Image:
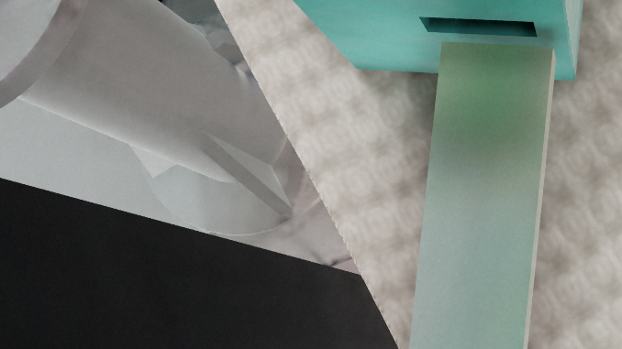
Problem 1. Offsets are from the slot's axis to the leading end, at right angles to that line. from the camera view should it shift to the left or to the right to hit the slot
to the left
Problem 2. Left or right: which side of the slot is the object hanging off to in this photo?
right
